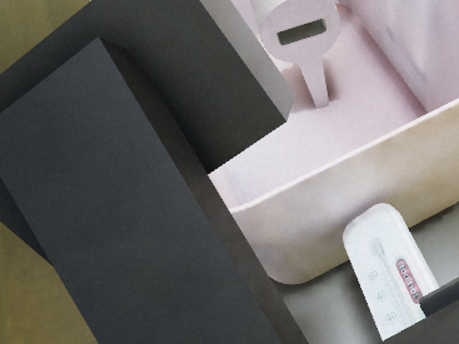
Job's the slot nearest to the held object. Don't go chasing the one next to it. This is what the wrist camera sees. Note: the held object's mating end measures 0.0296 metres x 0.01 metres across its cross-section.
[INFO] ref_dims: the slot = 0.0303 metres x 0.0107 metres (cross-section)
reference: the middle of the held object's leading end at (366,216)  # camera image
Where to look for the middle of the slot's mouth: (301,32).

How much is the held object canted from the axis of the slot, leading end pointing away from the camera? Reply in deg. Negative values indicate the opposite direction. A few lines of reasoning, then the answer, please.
If it were straight, the held object would be seen about 68° from end-on
It's seen about 55° from end-on
Its back end leans 68 - 55 = 13° nearer to the camera, so its leading end points further from the camera
Final answer: 13
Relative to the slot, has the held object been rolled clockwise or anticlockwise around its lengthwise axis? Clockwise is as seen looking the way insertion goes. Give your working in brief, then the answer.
Across its leading end, its midline runs from (348,229) to (384,204)
Matched to the slot, that would run from (345,225) to (387,208)
So it's rolled about 22° anticlockwise
Final answer: anticlockwise
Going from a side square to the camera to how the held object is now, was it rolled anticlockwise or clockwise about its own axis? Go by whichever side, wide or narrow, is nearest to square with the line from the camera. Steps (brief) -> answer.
Across its leading end, its midline runs from (348,229) to (384,204)
Square to the camera, that would run from (345,226) to (386,207)
So it's rolled about 16° anticlockwise
Final answer: anticlockwise
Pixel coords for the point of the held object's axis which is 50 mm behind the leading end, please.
(408,307)
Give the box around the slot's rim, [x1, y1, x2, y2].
[275, 17, 327, 46]
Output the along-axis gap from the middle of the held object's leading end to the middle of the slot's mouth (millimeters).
126.2 mm
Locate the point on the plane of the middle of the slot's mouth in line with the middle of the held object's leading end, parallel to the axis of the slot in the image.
(302,34)
